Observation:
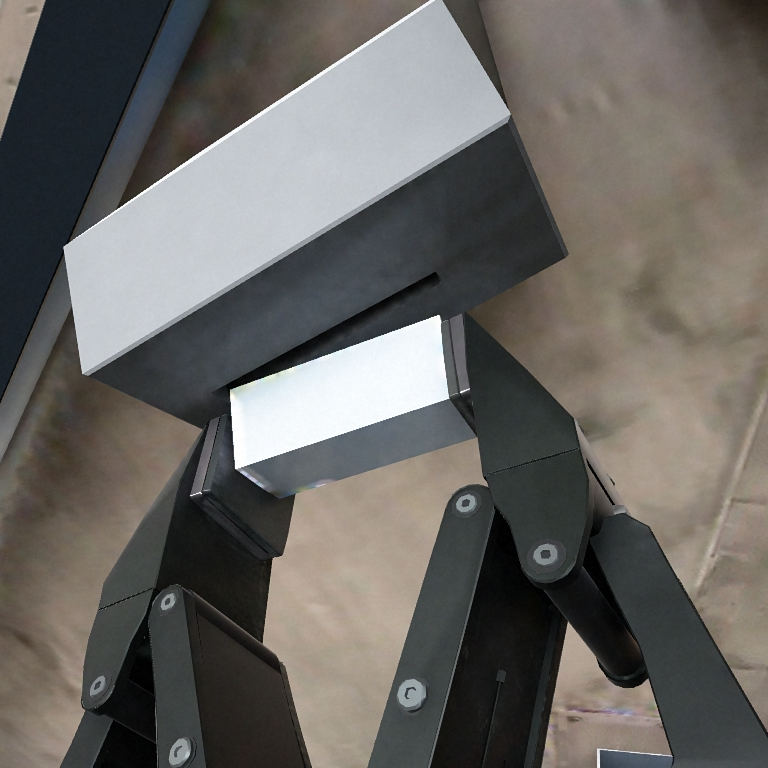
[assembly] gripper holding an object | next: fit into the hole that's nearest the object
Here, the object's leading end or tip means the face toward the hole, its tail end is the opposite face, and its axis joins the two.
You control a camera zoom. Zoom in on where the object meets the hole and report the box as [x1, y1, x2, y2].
[60, 90, 530, 560]
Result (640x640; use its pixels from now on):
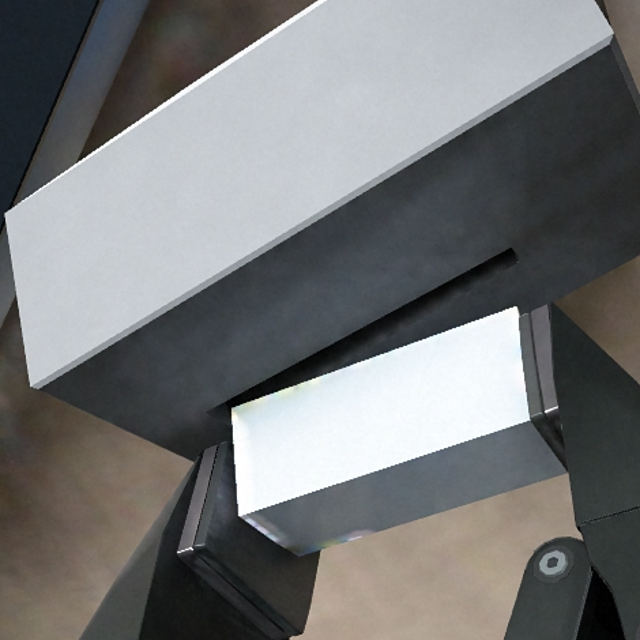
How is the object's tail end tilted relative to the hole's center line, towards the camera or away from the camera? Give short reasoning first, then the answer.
Leading end at (368, 359)
10 mm back along its center line: (374, 418)
If it were straight, that would be at (387, 416)
The difference has a component of 1.2 px towards the camera
At about 3.38 px/mm, that's 1.2 / 3.38 = 0.4 mm
Its tail end leans asin(0.4 / 10) = 2° that way, so its leading end points away from the camera
Answer: towards
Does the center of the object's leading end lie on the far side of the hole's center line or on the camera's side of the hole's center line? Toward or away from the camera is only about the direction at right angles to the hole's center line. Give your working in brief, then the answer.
Leading end at (368, 359), hole at (359, 338)
Gap along the axis ≈ 5.1 mm
Pushed straight in, it lands at (358, 332)
Its miss has a component of 5.7 px towards the camera
Scale that way ≈ 3.68 px/mm
Offset = 5.7 / 3.68 = 1.5 mm
Answer: camera's side
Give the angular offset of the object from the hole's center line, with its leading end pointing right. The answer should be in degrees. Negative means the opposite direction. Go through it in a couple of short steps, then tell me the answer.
Leading end at (368, 359)
10 mm back along its center line: (374, 418)
If it were straight, that would be at (387, 416)
The difference has a component of 13.7 px left
At about 7.05 px/mm, that's 13.7 / 7.05 = 1.9 mm
Its tail end leans asin(1.9 / 10) = 11° that way, so its leading end points right
Answer: +11
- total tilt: 11 degrees
